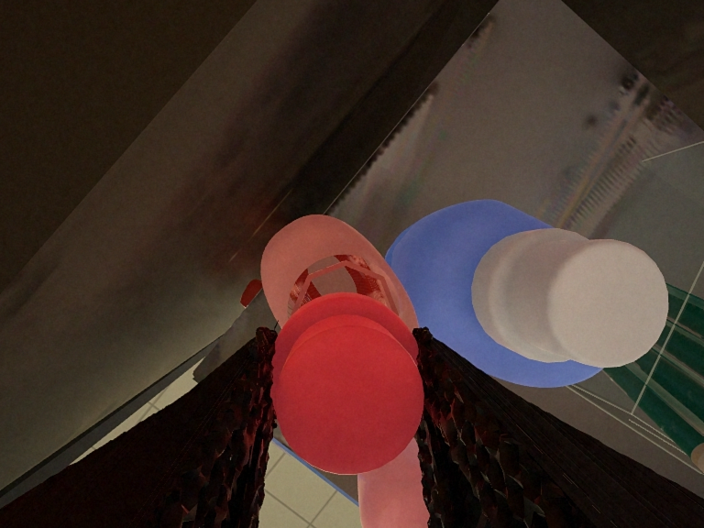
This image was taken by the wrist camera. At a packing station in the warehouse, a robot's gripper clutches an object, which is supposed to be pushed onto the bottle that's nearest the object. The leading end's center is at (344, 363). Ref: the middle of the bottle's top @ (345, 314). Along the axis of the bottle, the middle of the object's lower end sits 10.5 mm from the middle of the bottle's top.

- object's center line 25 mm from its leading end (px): (350, 397)
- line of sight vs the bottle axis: 8.8°
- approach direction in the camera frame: [-0.07, -0.01, 1.00]
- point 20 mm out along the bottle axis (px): (350, 326)
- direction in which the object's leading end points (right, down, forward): [-0.07, 0.01, 1.00]
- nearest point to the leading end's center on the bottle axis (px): (347, 320)
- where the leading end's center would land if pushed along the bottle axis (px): (342, 353)
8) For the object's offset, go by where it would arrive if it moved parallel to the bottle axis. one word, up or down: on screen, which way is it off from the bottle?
down
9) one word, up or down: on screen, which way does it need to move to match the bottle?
up
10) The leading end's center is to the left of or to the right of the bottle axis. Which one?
left
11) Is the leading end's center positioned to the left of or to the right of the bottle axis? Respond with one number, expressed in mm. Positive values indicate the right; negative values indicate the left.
-0.9
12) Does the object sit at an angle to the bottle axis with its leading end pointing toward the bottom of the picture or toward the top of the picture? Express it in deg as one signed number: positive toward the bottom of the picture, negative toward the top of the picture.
0.8
